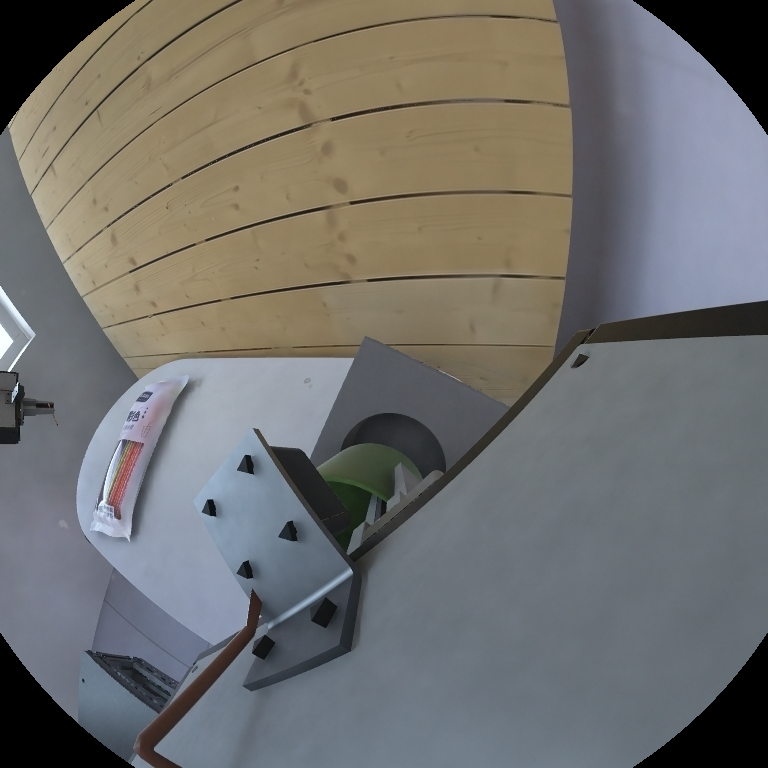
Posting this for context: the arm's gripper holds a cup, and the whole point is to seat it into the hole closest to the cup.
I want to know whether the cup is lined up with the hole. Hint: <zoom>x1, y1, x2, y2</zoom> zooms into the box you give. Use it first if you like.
<zoom>230, 370, 480, 620</zoom>
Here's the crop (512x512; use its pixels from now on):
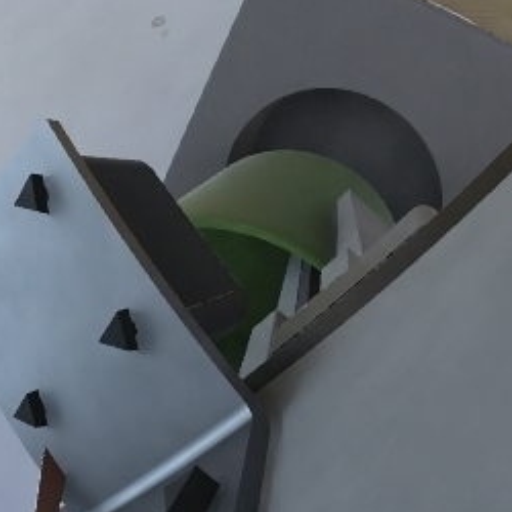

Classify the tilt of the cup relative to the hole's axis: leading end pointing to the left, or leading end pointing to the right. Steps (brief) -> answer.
Leading end at (290, 256)
50 mm back along its center line: (257, 314)
If it were straight, that would be at (240, 318)
The difference has a component of 17.5 px to the right
At about 3.46 px/mm, that's 17.5 / 3.46 = 5.1 mm
Its rear end leans asin(5.1 / 50) = 6° that way, so its leading end points to the left
Answer: Left

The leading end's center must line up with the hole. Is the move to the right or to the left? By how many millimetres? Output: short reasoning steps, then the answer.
Leading end at (290, 256), hole at (328, 199)
Gap along the axis ≈ 8.2 mm
Pushed straight in, it lands at (296, 248)
Its miss has a component of 32.0 px to the left
Scale that way ≈ 2.76 px/mm
Offset = 32.0 / 2.76 = 11.6 mm
Answer: 11.6 mm right

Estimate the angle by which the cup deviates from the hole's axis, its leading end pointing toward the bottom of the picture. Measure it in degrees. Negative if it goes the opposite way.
2

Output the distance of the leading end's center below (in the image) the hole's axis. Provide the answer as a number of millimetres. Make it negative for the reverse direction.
19.6

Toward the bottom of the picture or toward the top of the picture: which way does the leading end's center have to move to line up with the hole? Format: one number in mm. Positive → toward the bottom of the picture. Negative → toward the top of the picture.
-19.6

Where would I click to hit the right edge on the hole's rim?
(442, 205)

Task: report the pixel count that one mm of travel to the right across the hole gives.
2.8
